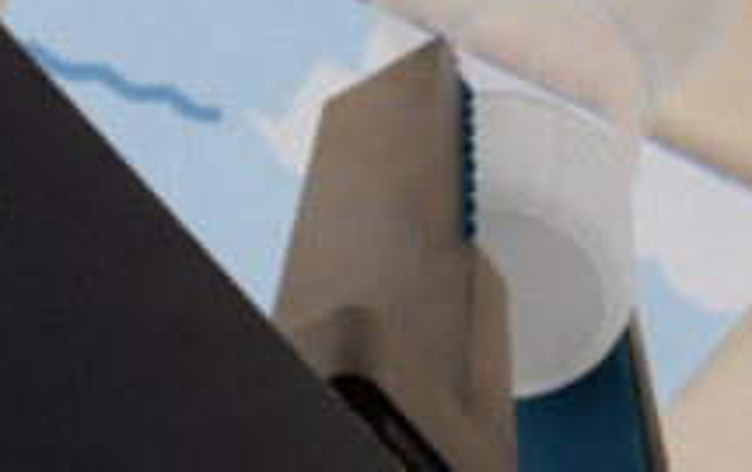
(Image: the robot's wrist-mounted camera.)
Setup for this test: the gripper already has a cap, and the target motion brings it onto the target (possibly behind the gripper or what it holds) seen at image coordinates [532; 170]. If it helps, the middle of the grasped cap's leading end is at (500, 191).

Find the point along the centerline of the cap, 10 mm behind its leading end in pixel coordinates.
(495, 239)

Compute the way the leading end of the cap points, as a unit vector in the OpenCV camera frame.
[0.05, -0.55, 0.83]

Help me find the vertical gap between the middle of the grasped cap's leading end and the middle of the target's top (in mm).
4.3 mm

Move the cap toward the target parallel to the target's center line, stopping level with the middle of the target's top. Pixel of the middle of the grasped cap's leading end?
(502, 170)

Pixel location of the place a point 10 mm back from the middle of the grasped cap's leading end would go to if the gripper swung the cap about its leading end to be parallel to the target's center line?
(496, 245)

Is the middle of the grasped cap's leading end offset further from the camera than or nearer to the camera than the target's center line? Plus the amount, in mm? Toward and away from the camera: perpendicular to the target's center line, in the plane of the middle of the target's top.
further, 0.4 mm

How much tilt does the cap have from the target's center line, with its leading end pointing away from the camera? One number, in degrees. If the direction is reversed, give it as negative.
+5.0

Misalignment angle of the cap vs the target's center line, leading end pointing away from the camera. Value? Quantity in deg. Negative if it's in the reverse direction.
+5.0

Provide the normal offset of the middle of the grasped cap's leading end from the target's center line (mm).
3.8 mm
